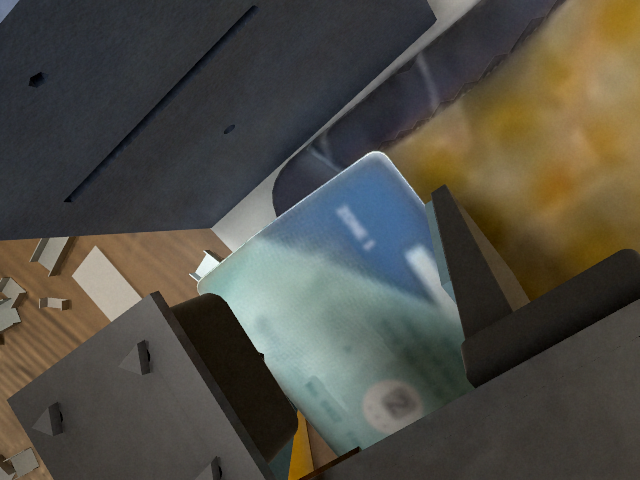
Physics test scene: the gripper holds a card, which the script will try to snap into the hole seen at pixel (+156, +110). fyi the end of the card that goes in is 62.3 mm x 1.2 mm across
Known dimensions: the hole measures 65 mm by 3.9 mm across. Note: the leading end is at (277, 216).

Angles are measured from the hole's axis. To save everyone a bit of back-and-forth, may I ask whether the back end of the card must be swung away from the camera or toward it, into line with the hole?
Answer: Toward

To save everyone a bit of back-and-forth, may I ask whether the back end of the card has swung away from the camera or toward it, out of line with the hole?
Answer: Away

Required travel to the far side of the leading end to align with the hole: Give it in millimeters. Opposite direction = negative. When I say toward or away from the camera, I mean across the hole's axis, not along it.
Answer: -21.0

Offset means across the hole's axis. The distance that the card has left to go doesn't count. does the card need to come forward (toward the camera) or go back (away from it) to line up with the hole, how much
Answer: forward, 21.0 mm

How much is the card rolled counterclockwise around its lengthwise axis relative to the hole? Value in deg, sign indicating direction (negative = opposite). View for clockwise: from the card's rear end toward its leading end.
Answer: +2
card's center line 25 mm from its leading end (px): (338, 292)
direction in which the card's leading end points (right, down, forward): [-0.62, -0.77, -0.15]
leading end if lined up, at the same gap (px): (238, 218)
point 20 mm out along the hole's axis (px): (207, 177)
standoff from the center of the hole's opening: 31.8 mm

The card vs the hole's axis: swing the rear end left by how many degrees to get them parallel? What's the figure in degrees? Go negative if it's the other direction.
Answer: +2

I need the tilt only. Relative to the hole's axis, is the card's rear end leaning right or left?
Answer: right
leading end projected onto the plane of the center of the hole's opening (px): (204, 122)

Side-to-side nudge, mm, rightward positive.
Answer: -7.6 mm

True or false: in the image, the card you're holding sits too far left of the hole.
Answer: False
